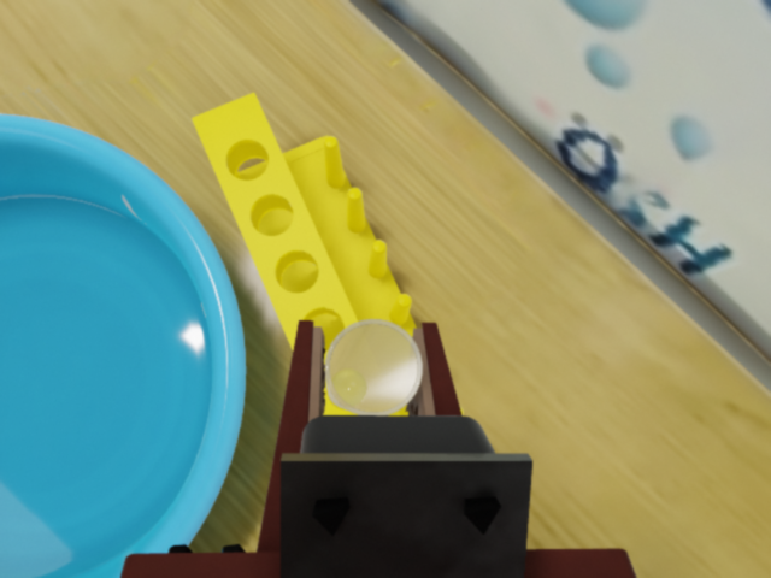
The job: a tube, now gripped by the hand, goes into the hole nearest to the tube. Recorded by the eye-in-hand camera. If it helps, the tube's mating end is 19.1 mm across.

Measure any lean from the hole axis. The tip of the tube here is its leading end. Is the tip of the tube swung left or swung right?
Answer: It's swung left.

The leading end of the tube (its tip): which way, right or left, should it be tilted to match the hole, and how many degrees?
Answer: Right, 3°
